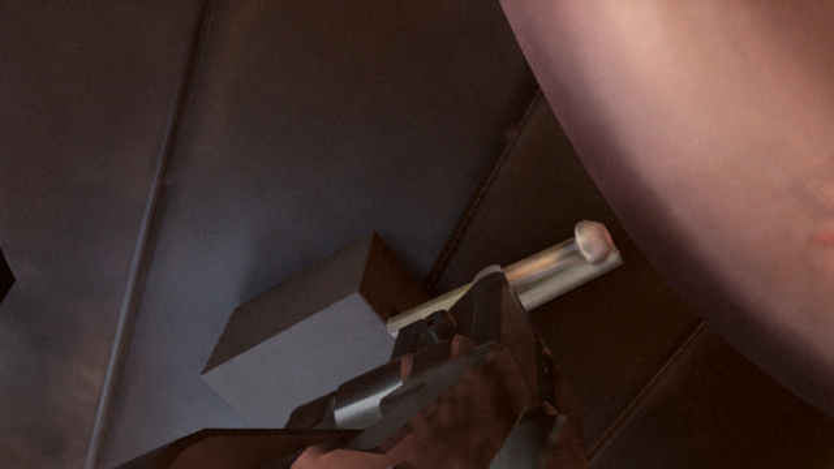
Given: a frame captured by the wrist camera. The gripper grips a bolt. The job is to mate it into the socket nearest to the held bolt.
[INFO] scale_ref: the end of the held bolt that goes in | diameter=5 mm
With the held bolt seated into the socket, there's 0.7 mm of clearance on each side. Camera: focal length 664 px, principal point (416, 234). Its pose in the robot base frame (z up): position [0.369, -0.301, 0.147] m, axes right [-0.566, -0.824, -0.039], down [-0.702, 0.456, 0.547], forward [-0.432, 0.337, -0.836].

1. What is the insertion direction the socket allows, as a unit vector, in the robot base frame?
[0.00, 1.00, 0.00]

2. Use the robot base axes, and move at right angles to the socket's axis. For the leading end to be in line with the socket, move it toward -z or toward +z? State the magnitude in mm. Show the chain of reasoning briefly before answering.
Move toward the bottom of the picture ≈ -1.6 mm, along [-0.83, 0.00, 0.55]
Move further from the camera ≈ 8.3 mm, along [-0.55, 0.00, -0.83]
z: -1.6 × 0.55 + 8.3 × -0.83 = -7.8 mm
So: 7.8 mm -z

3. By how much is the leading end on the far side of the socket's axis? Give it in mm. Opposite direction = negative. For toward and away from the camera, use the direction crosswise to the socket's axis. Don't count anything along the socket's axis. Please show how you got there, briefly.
Leading end at (392, 329), socket at (397, 318)
Gap along the axis ≈ 1.4 mm
Pushed straight in, it lands at (387, 331)
Its miss has a component of 14.6 px nearer to the camera
Scale that way ≈ 1.76 px/mm
Offset = 14.6 / 1.76 = 8.3 mm
So: -8.3

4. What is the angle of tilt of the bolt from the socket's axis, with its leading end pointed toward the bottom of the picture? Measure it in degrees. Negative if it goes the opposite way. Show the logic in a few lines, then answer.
Leading end at (392, 329)
50 mm back along its center line: (587, 244)
If it were straight, that would be at (585, 231)
The difference has a component of 12.0 px toward the bottom of the picture
At about 4.87 px/mm, that's 12.0 / 4.87 = 2.5 mm
Its back end leans asin(2.5 / 50) = 3° that way, so its leading end points toward the top of the picture
So: -3

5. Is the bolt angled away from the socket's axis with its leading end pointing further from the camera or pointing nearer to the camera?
Further

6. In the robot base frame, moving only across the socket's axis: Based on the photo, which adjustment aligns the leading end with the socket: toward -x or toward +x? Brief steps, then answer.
Move toward the bottom of the picture ≈ -1.6 mm, along [-0.83, 0.00, 0.55]
Move further from the camera ≈ 8.3 mm, along [-0.55, 0.00, -0.83]
x: -1.6 × -0.83 + 8.3 × -0.55 = -3.2 mm
So: -x

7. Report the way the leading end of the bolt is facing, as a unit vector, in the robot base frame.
[-0.01, 0.99, -0.10]
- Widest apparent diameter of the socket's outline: 26 px
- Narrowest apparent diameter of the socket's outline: 11 px
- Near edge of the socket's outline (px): (392, 321)
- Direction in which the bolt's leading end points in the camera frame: [-0.81, 0.40, 0.42]
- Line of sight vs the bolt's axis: 60 degrees
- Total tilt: 6 degrees
